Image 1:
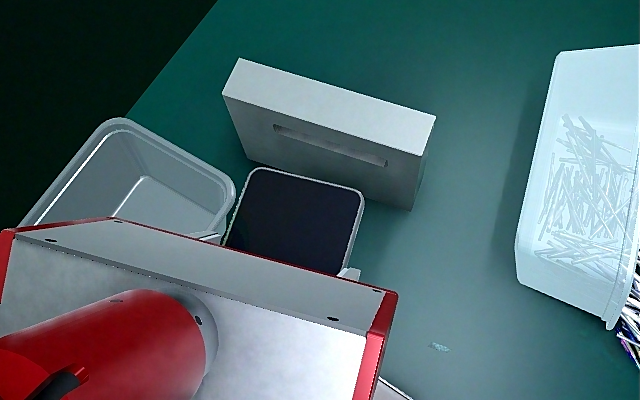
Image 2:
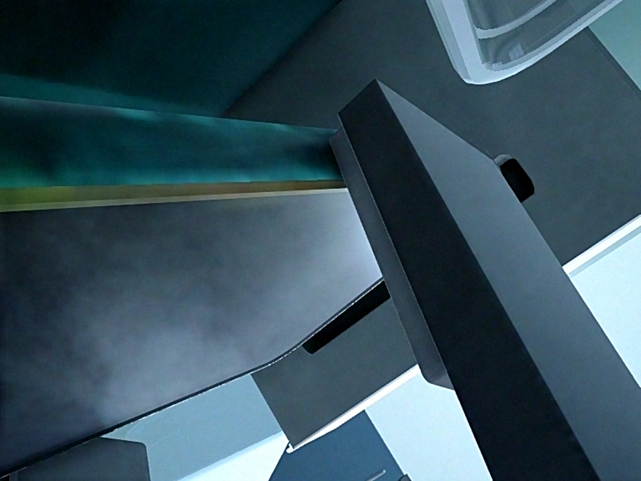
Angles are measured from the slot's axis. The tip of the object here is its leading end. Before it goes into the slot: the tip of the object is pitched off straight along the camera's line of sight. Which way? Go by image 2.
Toward the lens
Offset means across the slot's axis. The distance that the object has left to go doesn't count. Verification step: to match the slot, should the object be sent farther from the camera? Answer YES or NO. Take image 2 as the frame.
YES
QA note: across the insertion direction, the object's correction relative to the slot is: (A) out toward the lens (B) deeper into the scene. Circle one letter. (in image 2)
B
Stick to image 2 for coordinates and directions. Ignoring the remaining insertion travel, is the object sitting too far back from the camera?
No.
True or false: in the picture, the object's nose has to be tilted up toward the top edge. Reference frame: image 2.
False
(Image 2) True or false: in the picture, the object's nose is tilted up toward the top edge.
True
